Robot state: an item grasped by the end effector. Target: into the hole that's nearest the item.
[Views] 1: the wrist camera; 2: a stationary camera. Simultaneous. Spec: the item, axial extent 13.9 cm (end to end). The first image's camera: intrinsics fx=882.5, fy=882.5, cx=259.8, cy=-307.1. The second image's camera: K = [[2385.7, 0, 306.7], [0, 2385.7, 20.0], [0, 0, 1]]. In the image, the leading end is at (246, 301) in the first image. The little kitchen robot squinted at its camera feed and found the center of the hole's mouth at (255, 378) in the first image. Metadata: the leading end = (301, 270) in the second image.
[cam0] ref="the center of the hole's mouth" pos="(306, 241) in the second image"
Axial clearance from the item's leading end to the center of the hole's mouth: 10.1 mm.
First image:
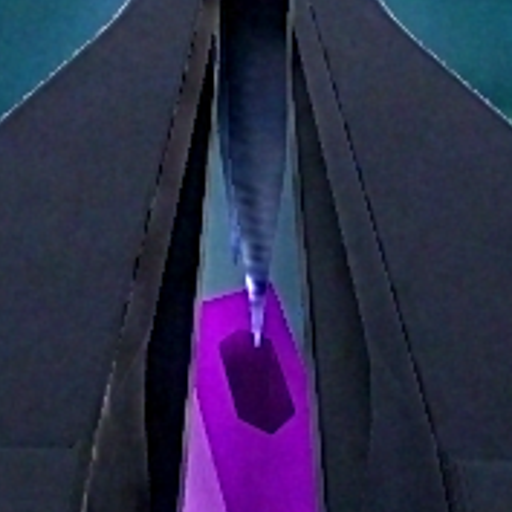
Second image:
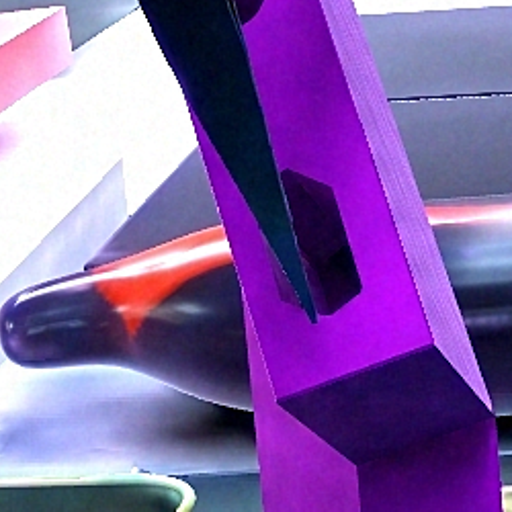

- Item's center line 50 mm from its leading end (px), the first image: (249, 137)
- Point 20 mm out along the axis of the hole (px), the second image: (264, 195)
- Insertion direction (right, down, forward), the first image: [-0.03, 0.96, 0.29]
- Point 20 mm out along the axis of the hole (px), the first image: (259, 290)
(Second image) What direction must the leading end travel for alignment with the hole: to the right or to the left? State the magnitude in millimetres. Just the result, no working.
Left, 1.9 mm
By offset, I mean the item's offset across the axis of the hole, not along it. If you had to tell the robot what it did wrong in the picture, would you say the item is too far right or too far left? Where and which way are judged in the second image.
I'd say it's too far right.
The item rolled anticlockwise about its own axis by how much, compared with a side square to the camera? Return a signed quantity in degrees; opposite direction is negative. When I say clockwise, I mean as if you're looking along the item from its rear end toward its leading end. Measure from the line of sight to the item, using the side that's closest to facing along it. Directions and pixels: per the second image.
-6.2
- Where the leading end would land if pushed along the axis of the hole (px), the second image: (322, 291)
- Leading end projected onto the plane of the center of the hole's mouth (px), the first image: (244, 344)
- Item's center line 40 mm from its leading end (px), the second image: (219, 70)
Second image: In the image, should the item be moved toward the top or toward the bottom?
Top
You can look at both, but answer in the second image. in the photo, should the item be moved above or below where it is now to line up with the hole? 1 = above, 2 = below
1
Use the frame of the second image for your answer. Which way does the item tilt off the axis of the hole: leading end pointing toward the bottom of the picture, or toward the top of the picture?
Down
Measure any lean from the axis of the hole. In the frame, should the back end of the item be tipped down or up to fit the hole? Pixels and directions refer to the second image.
down
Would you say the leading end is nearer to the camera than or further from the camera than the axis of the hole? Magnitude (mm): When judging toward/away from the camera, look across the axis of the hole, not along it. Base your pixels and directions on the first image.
Further, 5.9 mm
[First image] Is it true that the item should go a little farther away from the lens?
No
